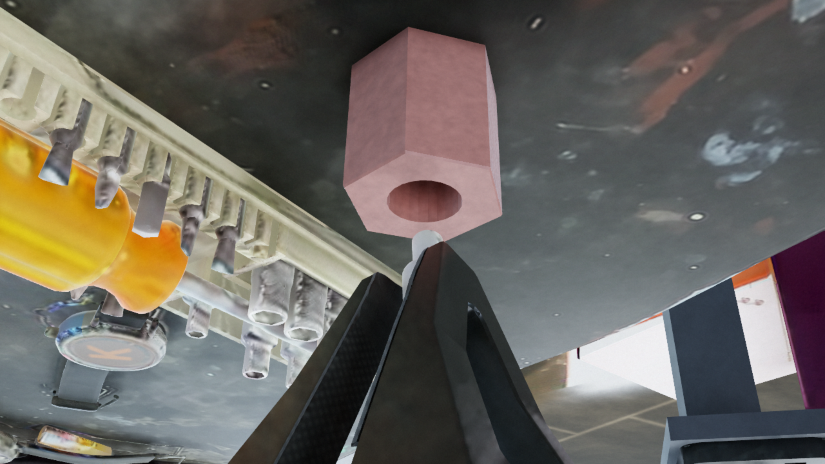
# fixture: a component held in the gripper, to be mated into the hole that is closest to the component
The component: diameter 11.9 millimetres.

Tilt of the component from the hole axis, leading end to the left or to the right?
left

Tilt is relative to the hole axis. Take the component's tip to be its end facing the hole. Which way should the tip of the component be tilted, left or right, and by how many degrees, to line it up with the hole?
Right, 3 degrees

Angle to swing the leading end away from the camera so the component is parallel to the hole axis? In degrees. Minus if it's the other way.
-17

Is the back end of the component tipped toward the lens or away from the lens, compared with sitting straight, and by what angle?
Toward the lens, 17°

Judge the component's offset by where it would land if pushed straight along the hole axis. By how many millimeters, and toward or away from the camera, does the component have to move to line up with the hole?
4 mm toward the camera.

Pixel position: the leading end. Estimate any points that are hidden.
[427, 240]

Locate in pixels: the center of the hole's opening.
[424, 202]

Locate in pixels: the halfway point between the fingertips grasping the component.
[421, 277]

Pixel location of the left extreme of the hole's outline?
[386, 201]

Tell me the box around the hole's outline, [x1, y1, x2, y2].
[386, 180, 462, 222]

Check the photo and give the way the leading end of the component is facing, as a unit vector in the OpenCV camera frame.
[-0.03, -0.66, 0.75]

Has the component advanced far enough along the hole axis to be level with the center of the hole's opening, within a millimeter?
no

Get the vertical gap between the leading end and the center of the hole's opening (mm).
8 mm

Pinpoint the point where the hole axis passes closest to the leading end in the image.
[424, 232]

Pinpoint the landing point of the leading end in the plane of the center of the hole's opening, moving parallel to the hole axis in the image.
[427, 210]
